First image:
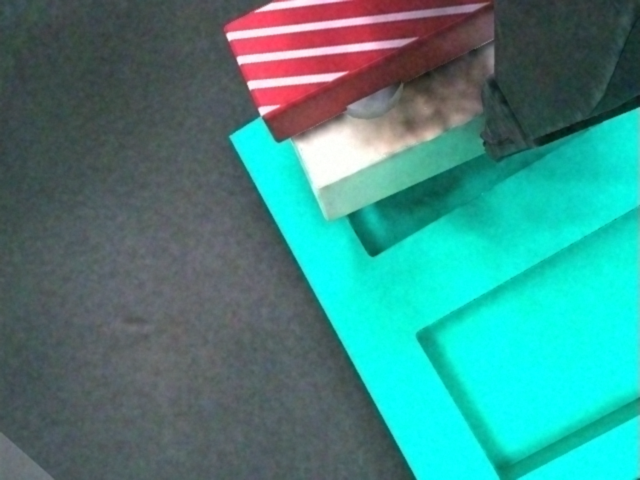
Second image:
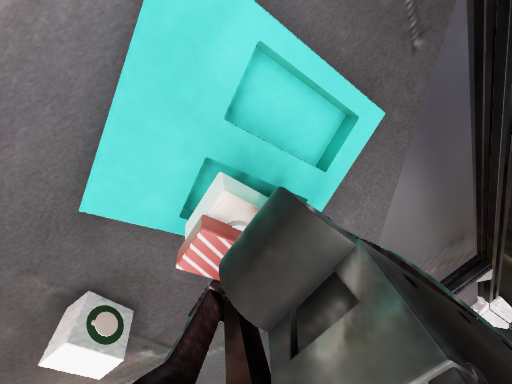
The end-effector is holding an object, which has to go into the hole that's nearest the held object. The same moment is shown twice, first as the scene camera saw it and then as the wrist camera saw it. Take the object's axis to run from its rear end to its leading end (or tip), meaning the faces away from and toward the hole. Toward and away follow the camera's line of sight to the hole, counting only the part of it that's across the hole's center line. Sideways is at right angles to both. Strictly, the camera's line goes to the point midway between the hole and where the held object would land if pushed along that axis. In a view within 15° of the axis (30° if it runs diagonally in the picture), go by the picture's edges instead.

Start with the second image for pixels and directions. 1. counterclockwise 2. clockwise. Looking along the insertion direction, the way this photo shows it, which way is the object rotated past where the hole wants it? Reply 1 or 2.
2

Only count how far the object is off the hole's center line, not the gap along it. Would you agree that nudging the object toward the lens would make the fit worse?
No

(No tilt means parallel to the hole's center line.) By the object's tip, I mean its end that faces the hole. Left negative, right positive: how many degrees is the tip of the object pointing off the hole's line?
7.4°

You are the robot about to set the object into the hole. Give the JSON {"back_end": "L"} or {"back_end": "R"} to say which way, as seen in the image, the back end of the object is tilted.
{"back_end": "L"}
